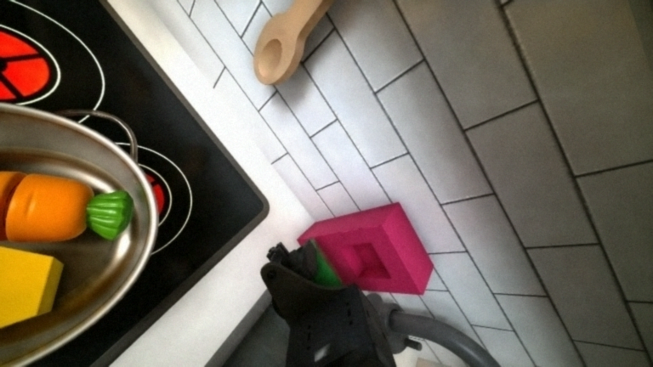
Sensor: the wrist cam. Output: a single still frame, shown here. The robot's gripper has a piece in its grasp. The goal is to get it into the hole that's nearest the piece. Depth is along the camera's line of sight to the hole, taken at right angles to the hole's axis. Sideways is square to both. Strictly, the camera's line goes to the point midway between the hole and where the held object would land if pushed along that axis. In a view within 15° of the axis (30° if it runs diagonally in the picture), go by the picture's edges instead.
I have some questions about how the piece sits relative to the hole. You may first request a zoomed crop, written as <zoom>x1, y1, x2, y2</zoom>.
<zoom>260, 170, 420, 330</zoom>
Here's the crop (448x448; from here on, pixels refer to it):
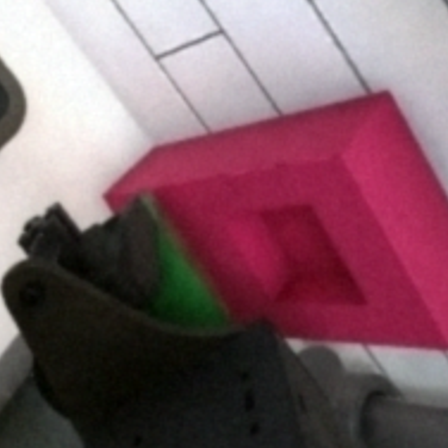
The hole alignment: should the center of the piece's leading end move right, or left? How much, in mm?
24.5 mm right
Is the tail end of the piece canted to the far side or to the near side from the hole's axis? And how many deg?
35 degrees to the far side
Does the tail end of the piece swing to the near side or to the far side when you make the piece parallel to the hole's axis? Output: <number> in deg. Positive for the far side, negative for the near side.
-35
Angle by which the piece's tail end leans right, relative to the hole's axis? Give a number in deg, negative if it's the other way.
-14
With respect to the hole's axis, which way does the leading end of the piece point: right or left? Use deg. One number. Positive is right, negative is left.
+14
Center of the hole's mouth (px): [289, 256]
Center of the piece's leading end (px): [189, 254]
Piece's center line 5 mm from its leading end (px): [176, 265]
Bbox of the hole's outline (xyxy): [218, 203, 369, 305]
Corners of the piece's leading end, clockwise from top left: [147, 189], [208, 271], [238, 330], [165, 234]
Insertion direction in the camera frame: [0.57, -0.45, 0.69]
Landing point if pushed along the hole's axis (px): [228, 208]
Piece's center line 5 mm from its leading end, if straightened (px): [180, 266]
